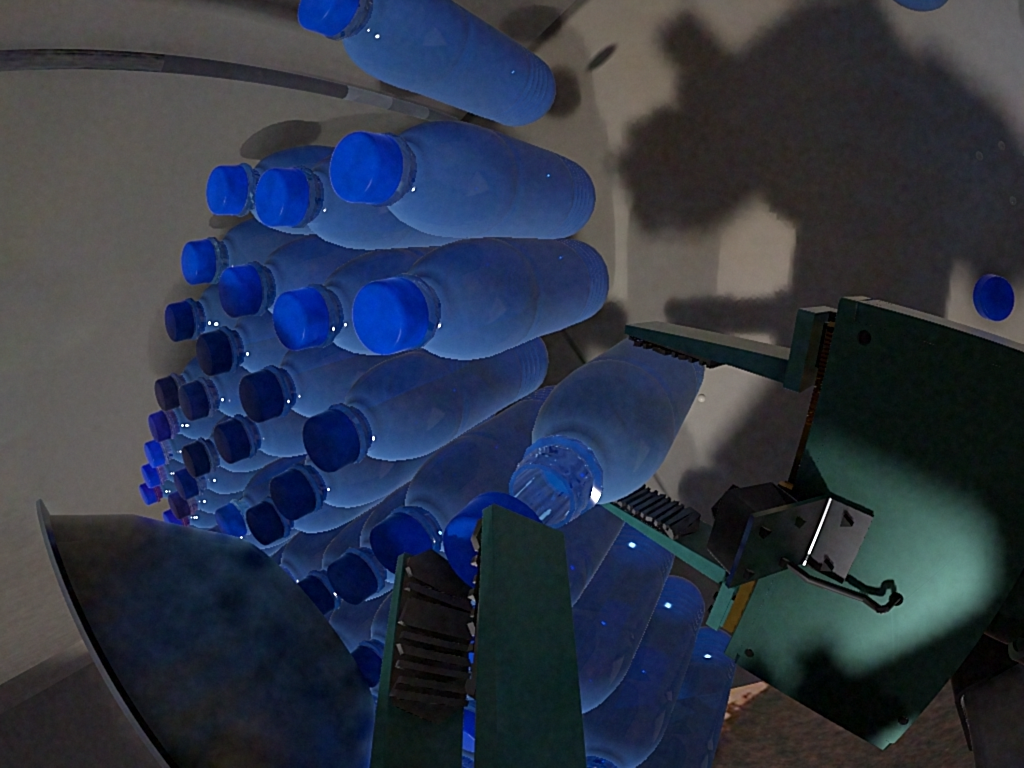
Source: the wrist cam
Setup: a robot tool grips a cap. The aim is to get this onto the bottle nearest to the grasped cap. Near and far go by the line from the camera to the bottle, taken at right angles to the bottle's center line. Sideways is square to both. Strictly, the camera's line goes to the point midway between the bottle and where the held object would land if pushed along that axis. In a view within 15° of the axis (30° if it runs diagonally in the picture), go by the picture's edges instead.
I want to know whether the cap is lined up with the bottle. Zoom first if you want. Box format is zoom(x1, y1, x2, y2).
zoom(450, 420, 620, 590)
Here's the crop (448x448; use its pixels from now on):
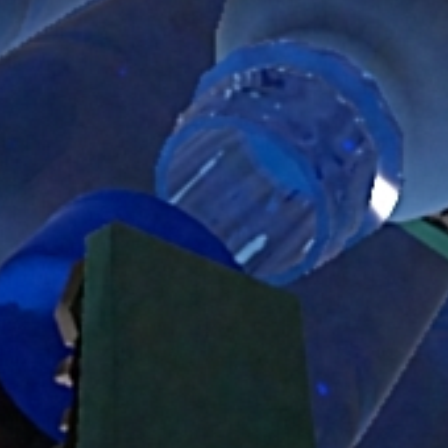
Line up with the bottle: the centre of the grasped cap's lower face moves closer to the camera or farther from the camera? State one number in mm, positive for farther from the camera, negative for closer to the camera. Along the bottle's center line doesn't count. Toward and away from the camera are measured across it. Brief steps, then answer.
Leading end at [147, 302], bottle at [239, 203]
Gap along the axis ≈ 20.2 mm
Pushed straight on, it lands at [227, 222]
Its miss has a component of 21.7 px farther from the camera
Scale that way ≈ 6.19 px/mm
Offset = 21.7 / 6.19 = 3.5 mm
Final answer: -3.5
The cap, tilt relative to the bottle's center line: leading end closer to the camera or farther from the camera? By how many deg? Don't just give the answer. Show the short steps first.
Leading end at [147, 302]
10 mm back along its center line: [100, 348]
If it were straight, that would be at [101, 348]
The difference has a component of 0.8 px farther from the camera
At about 6.18 px/mm, that's 0.8 / 6.18 = 0.1 mm
Its rear end leans asin(0.1 / 10) = 1° that way, so its leading end points closer to the camera
Final answer: 1 degree closer
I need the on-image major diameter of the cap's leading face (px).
254
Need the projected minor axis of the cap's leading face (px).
178
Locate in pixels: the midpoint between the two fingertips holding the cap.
[66, 342]
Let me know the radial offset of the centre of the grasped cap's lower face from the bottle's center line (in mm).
3.6
